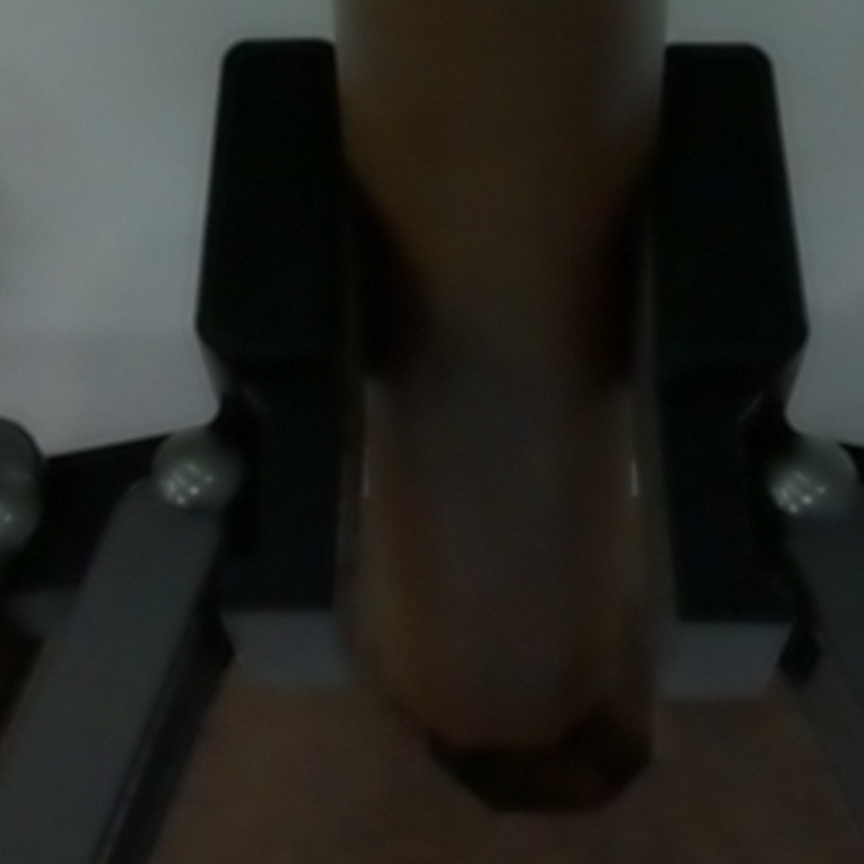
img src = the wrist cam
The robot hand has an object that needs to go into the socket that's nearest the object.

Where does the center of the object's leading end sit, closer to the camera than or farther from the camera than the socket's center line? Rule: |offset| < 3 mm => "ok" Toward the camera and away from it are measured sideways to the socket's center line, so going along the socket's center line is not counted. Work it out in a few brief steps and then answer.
Leading end at (499, 640), socket at (542, 710)
Gap along the axis ≈ 5.4 mm
Pushed straight in, it lands at (500, 690)
Its miss has a component of 19.4 px farther from the camera
Scale that way ≈ 10.77 px/mm
Offset = 19.4 / 10.77 = 1.8 mm
Final answer: ok

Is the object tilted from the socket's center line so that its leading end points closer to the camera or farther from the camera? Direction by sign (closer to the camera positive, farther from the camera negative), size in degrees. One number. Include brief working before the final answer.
Leading end at (499, 640)
50 mm back along its center line: (498, 162)
If it were straight, that would be at (491, 65)
The difference has a component of 84.0 px closer to the camera
At about 8.94 px/mm, that's 84.0 / 8.94 = 9.4 mm
Its back end leans asin(9.4 / 50) = 11° that way, so its leading end points farther from the camera
Final answer: -11

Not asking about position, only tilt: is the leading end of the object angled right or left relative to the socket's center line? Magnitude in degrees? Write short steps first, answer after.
Leading end at (499, 640)
50 mm back along its center line: (498, 162)
If it were straight, that would be at (491, 65)
The difference has a component of 8.6 px right
At about 16.81 px/mm, that's 8.6 / 16.81 = 0.5 mm
Its back end leans asin(0.5 / 50) = 1° that way, so its leading end points left
Final answer: 1° left
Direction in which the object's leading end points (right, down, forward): [0.03, 0.77, 0.64]
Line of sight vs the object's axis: 31°
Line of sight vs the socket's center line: 40°
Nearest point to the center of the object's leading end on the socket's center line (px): (542, 660)
